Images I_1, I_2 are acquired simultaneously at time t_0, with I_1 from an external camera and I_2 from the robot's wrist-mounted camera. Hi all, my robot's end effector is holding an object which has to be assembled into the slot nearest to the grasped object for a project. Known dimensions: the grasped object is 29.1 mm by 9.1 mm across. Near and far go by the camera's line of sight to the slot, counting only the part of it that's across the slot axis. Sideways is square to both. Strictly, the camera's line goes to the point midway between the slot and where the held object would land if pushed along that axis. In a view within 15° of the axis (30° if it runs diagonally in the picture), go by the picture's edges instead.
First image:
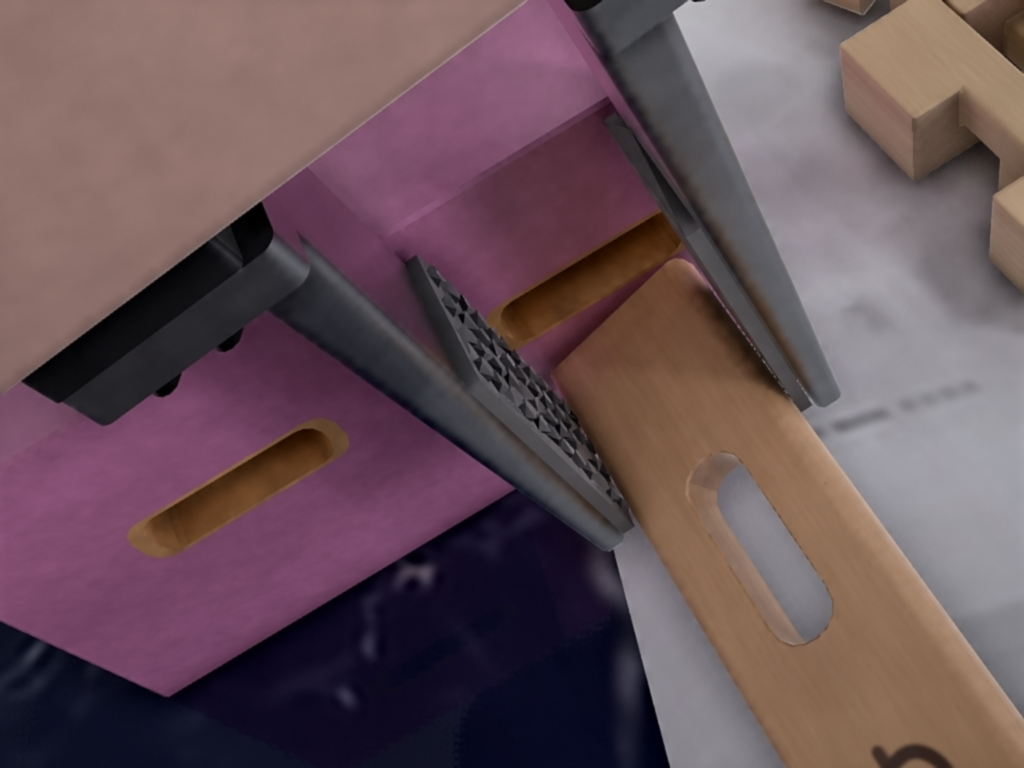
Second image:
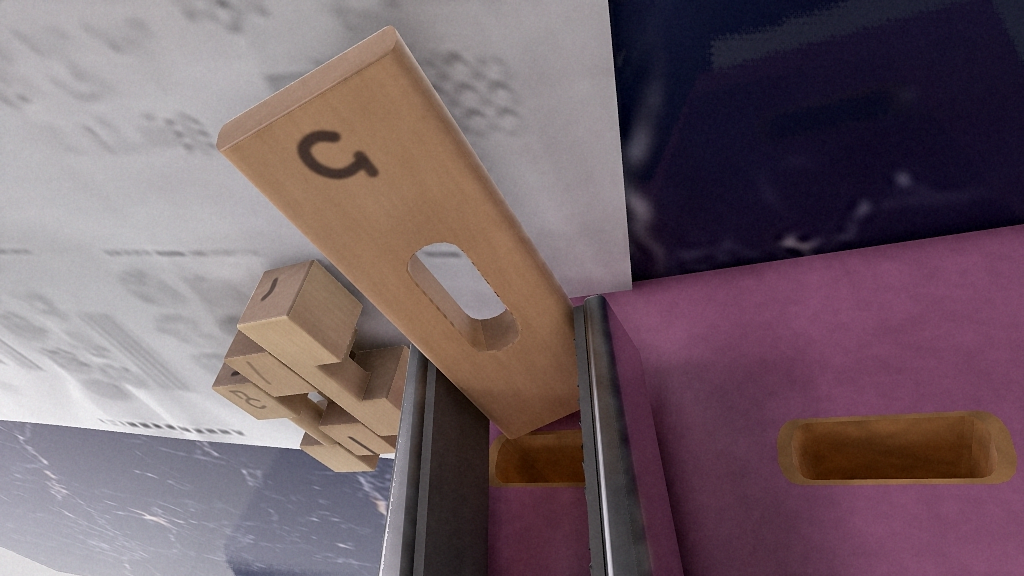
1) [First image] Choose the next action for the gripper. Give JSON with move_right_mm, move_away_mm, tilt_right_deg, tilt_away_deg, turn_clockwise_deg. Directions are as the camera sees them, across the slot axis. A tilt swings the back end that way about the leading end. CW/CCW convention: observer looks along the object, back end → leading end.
{"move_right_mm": 0.2, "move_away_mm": -12.7, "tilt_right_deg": 0, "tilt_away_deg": 1, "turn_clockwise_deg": 23}
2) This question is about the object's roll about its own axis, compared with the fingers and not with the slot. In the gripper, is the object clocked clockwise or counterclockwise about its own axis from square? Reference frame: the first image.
counterclockwise
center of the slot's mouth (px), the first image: [592, 277]
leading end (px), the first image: [622, 323]
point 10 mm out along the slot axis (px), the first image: [623, 324]
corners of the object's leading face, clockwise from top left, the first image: [543, 376], [673, 253], [702, 270], [575, 388]
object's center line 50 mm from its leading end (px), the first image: [789, 576]
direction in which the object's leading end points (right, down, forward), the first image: [-0.42, -0.73, 0.54]
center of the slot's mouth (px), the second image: [559, 457]
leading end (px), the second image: [559, 401]
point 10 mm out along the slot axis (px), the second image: [540, 437]
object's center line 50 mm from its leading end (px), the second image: [451, 269]
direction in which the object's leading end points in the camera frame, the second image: [0.43, 0.59, 0.69]
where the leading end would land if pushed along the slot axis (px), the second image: [562, 406]
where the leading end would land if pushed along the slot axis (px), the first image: [615, 314]
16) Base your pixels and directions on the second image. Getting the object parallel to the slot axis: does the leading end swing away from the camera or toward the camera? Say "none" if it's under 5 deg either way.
none
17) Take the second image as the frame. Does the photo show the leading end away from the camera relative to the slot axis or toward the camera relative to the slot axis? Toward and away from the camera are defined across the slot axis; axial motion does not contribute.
away
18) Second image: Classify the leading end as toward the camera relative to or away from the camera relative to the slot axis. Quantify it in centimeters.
away, 0.99 cm
